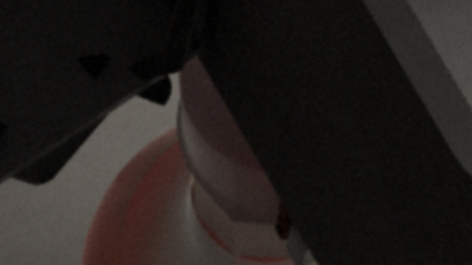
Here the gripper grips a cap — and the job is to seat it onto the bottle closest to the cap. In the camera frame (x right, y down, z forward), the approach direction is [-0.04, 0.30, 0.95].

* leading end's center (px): (281, 121)
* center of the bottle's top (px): (268, 154)
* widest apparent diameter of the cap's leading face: 209 px
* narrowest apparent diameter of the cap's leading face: 198 px
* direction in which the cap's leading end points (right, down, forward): [-0.03, 0.30, 0.95]
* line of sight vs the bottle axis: 17°
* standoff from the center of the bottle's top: 17.2 mm
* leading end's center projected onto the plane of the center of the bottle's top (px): (281, 155)
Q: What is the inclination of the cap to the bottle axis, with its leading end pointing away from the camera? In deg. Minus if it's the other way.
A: 0
